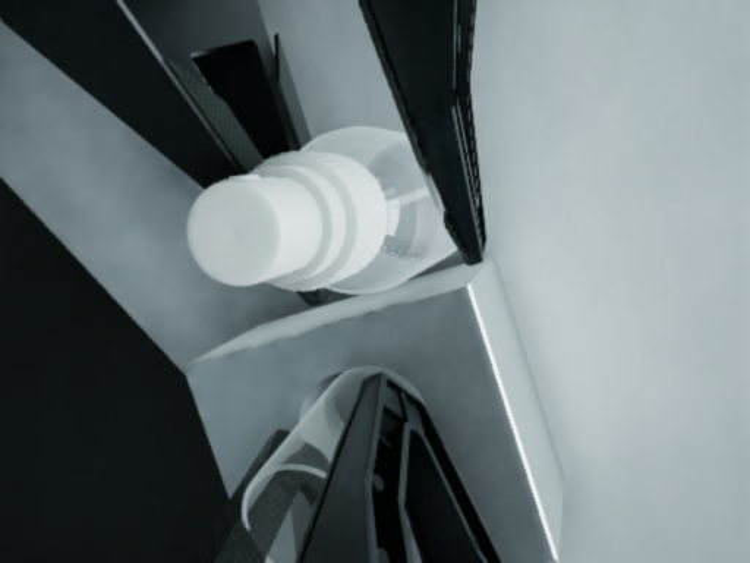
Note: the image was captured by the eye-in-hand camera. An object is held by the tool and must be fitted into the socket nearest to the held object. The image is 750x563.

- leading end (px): (375, 416)
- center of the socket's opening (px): (355, 430)
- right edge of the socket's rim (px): (414, 436)
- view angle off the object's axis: 33 deg
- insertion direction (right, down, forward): [0.27, -0.16, 0.95]
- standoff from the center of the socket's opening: 4.5 mm
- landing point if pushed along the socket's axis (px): (381, 410)
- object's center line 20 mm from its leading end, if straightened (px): (347, 451)
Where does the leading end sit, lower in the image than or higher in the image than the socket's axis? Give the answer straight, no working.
higher
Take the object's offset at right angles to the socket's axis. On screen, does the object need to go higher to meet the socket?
No
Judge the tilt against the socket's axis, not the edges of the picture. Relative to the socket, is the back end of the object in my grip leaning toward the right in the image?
No
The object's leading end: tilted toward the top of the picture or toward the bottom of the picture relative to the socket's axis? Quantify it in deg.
8 deg up
